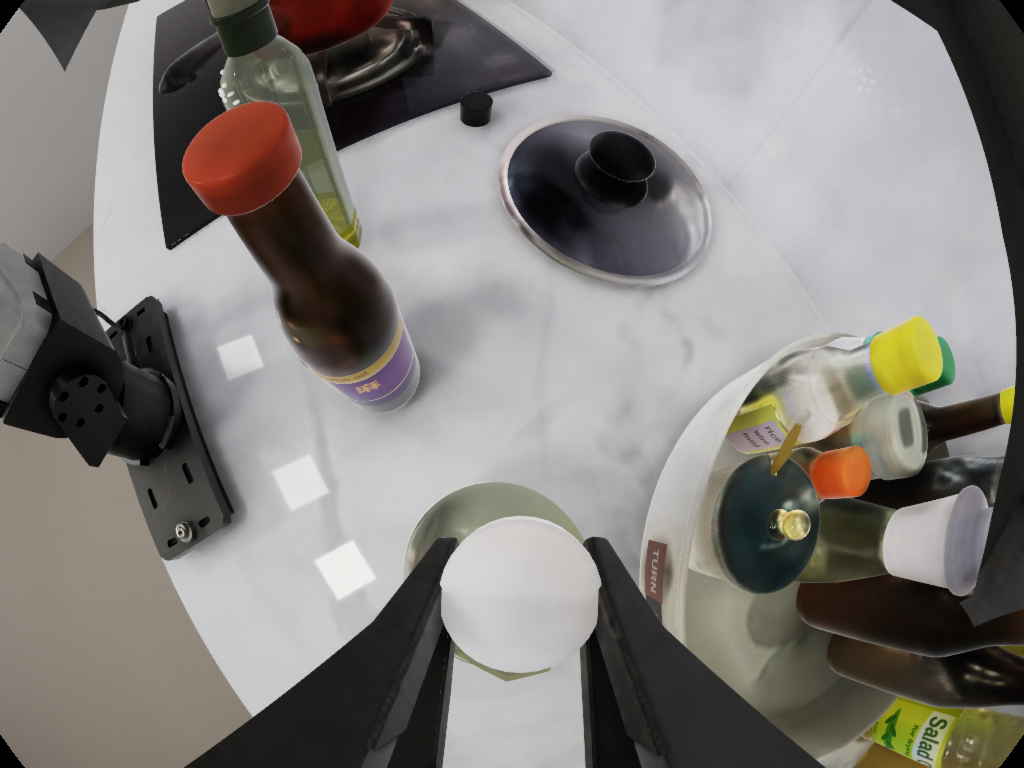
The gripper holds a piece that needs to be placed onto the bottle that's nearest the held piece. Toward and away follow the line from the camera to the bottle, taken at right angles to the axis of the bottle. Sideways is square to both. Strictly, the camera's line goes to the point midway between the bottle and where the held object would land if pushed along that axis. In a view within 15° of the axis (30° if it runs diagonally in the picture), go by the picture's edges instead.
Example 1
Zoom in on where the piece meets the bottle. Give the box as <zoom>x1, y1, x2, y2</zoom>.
<zoom>240, 390, 600, 750</zoom>
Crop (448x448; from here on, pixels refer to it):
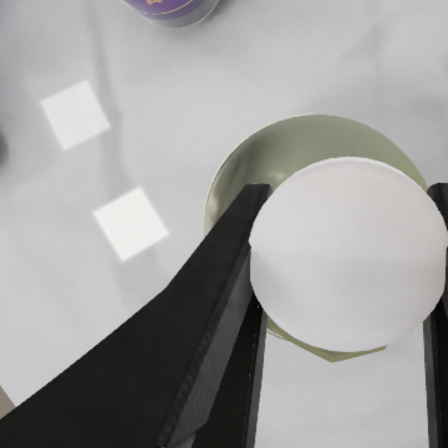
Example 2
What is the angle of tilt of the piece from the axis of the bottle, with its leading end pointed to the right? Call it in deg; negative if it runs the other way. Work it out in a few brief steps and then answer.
Leading end at x=348, y=245
10 mm back along its center line: x=349, y=260
If it were straight, that would be at x=356, y=259
The difference has a component of 7.1 px to the left
At about 6.6 px/mm, that's 7.1 / 6.6 = 1.1 mm
Its back end leans asin(1.1 / 10) = 6° that way, so its leading end points to the right
So: 6
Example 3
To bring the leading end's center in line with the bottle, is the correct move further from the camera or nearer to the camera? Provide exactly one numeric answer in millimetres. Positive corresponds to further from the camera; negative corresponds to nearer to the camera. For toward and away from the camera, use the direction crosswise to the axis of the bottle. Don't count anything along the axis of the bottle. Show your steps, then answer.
Leading end at x=348, y=245, bottle at x=343, y=300
Gap along the axis ≈ 4.8 mm
Pushed straight on, it lands at x=345, y=240
Its miss has a component of 55.5 px nearer to the camera
Scale that way ≈ 5.16 px/mm
Offset = 55.5 / 5.16 = 10.8 mm
So: 10.8
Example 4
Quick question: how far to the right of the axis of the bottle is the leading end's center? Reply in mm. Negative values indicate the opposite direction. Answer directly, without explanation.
4.7
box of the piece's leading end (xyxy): [258, 157, 438, 327]
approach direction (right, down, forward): [-0.10, 0.25, 0.96]
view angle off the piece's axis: 14 deg
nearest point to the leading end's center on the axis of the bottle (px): x=346, y=309
